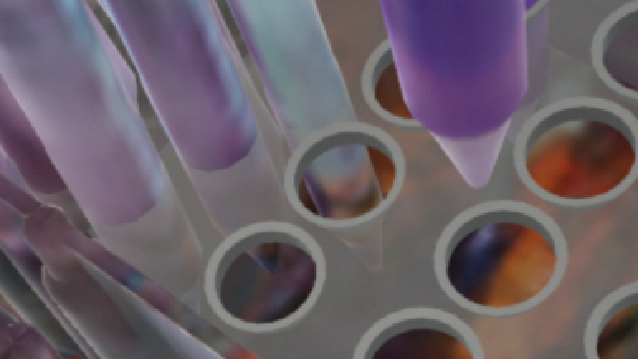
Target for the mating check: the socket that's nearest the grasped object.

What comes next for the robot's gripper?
It's lined up and straight, so slide it straight in.
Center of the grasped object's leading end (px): (479,184)
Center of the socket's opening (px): (499,256)
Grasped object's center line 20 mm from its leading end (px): (460,55)
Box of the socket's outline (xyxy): [444, 209, 556, 306]
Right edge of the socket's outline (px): (556,248)
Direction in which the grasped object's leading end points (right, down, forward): [0.28, 0.42, 0.86]
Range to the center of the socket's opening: 14.9 cm
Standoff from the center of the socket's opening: 17 mm
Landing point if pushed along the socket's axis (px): (491,268)
